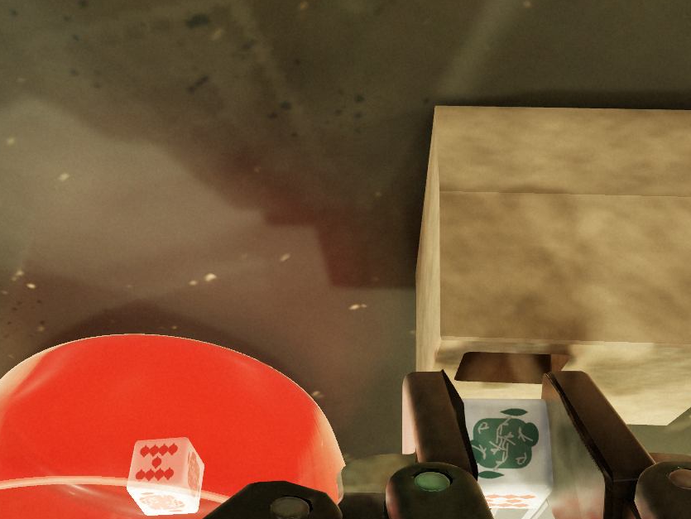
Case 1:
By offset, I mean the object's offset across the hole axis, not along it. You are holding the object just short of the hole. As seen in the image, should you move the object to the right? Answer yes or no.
Yes
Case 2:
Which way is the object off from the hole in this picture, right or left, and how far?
Left, 3 mm
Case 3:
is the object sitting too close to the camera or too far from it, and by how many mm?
too far from the camera, 3 mm
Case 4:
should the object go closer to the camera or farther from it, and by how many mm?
closer to the camera, 3 mm
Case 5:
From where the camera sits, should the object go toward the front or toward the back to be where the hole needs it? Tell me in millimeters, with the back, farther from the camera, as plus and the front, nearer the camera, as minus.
-3 mm
